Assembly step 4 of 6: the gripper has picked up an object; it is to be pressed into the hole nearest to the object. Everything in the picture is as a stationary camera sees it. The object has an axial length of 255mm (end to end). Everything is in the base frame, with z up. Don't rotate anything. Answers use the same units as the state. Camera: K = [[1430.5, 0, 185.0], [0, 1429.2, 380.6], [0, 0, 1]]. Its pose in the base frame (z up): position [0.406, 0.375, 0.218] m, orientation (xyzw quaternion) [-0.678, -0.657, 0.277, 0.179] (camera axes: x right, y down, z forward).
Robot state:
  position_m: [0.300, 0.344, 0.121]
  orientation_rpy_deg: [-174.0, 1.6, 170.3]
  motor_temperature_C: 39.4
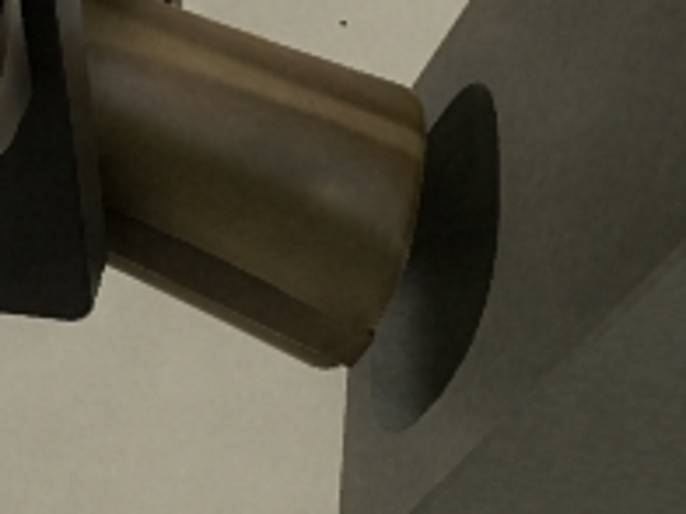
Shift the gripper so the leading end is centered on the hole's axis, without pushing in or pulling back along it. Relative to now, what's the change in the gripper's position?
[0.003, 0.001, 0.002]
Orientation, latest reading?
[-174.0, 1.6, 170.3]
